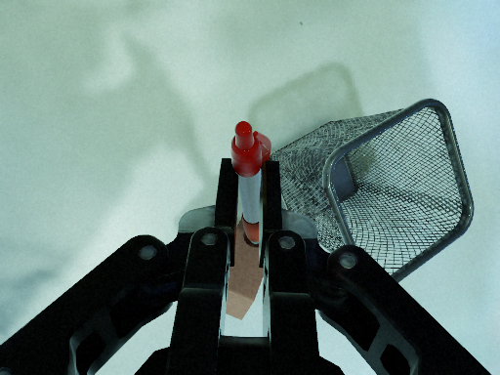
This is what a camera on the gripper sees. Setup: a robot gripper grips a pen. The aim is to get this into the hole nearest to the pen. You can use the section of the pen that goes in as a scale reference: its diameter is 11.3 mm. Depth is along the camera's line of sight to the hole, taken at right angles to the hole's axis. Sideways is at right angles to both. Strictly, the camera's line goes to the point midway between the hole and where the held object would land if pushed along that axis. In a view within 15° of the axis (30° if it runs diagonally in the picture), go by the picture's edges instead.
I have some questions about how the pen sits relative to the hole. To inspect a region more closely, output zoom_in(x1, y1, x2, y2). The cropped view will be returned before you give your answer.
zoom_in(220, 180, 320, 280)
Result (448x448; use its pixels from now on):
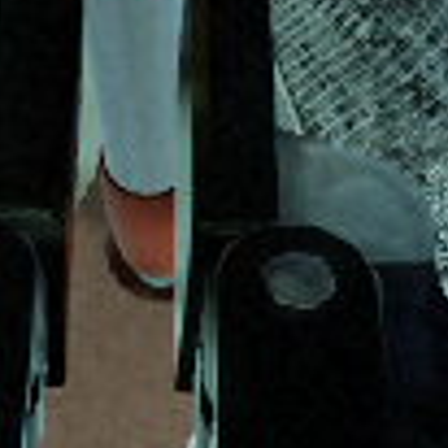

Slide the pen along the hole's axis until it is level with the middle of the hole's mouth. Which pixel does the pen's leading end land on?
[158, 278]

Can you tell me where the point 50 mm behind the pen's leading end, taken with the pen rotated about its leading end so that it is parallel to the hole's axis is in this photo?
[241, 101]

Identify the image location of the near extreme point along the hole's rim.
[137, 296]

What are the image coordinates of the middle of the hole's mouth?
[157, 252]

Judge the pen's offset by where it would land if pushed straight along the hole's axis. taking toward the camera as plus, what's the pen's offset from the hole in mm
+3.6 mm

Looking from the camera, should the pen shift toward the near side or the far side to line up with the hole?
Far side

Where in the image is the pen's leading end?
[161, 272]

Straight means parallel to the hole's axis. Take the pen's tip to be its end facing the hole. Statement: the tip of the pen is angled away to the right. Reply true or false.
true

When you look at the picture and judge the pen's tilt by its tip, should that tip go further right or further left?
The tip should go further left.

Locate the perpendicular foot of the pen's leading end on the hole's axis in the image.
[160, 247]

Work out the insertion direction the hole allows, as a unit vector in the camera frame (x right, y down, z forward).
[-0.18, 0.51, 0.84]

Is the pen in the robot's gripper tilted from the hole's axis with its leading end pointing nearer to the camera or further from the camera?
further
